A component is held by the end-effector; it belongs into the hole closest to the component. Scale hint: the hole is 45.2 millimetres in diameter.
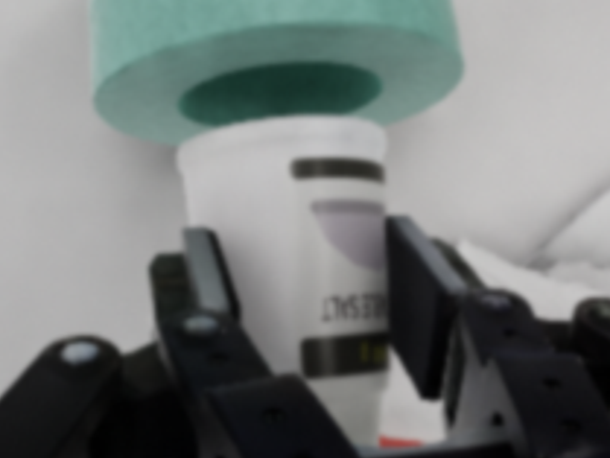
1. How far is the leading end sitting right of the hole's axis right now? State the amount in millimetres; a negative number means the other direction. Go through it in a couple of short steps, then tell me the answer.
Leading end at (280, 140), hole at (280, 99)
Gap along the axis ≈ 9.9 mm
Pushed straight in, it lands at (276, 96)
Its miss has a component of 3.8 px left
Scale that way ≈ 4.62 px/mm
Offset = 3.8 / 4.62 = 0.8 mm
Final answer: -0.8
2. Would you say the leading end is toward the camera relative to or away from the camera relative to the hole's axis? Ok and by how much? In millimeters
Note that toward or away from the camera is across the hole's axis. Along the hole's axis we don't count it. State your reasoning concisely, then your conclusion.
Leading end at (280, 140), hole at (280, 99)
Gap along the axis ≈ 9.9 mm
Pushed straight in, it lands at (276, 96)
Its miss has a component of 3.5 px toward the camera
Scale that way ≈ 1.43 px/mm
Offset = 3.5 / 1.43 = 2.4 mm
Final answer: 2.4 mm toward
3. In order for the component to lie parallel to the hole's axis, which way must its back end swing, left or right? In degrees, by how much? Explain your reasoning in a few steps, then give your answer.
Leading end at (280, 140)
30 mm back along its center line: (291, 283)
If it were straight, that would be at (293, 283)
The difference has a component of 2.2 px left
At about 4.86 px/mm, that's 2.2 / 4.86 = 0.5 mm
Its back end leans asin(0.5 / 30) = 1° that way, so its leading end points right
Final answer: 1° right
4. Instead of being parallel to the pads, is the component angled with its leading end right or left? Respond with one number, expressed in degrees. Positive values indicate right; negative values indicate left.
+1
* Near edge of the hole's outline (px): (276, 63)
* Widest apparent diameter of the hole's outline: 207 px
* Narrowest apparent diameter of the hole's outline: 64 px
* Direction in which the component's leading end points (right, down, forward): [-0.04, -0.98, 0.18]
